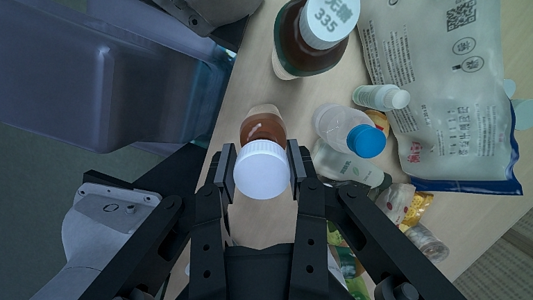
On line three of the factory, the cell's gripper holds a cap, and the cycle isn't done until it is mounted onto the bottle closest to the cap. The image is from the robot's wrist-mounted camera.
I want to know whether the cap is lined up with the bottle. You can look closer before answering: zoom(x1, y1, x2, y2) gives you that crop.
zoom(200, 90, 310, 200)
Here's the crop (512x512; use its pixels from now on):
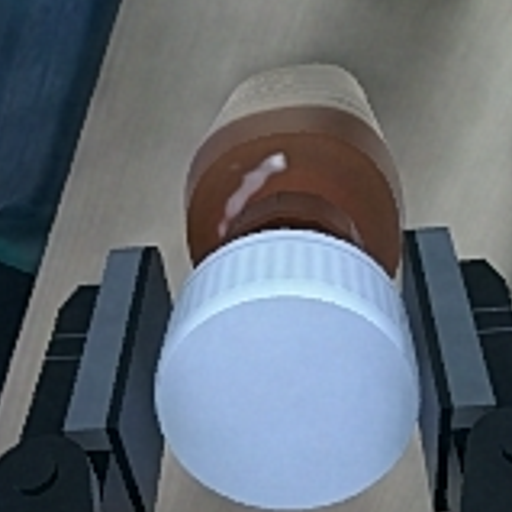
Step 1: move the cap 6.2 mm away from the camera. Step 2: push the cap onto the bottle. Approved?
Not yet. Swing the cap's back end 7 degrees toward the camera, pivoting on its leading end. Then make that move, and slide it straight on.
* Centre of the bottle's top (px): x=290, y=286
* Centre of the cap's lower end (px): x=289, y=334
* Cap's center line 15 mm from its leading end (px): x=288, y=386
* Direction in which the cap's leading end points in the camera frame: [-0.01, -0.46, 0.89]
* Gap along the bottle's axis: 39.5 mm
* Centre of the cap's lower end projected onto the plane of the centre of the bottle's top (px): x=295, y=258
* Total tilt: 7 degrees
